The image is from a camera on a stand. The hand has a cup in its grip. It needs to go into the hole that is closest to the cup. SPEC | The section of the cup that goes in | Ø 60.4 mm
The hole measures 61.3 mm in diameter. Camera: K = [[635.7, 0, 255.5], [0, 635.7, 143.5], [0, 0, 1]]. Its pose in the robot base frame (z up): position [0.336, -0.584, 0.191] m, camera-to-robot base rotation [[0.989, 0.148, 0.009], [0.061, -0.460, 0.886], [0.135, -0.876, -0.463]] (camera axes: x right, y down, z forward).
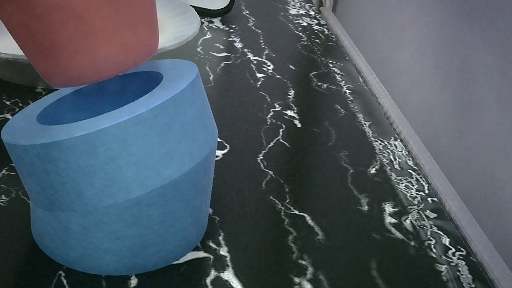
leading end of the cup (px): [105, 68]
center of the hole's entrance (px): [100, 96]
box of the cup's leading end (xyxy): [51, 47, 158, 90]
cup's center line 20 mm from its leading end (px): [89, 25]
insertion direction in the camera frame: [0.26, 0.88, 0.38]
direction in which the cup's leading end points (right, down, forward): [0.26, 0.88, 0.38]
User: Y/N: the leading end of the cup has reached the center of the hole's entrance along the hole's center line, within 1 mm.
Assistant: no
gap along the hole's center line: 12.7 mm
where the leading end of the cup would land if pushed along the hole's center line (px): [115, 93]
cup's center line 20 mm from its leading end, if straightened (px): [89, 25]
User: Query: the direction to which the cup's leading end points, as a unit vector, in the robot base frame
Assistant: [0.39, -0.05, -0.92]
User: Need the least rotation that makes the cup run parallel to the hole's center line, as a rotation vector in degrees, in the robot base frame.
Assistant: [0, 0, 0]
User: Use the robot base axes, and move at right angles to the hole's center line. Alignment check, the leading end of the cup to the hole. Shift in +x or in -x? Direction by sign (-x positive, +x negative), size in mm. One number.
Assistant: +7.2
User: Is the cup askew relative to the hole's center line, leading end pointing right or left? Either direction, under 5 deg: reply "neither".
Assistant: neither
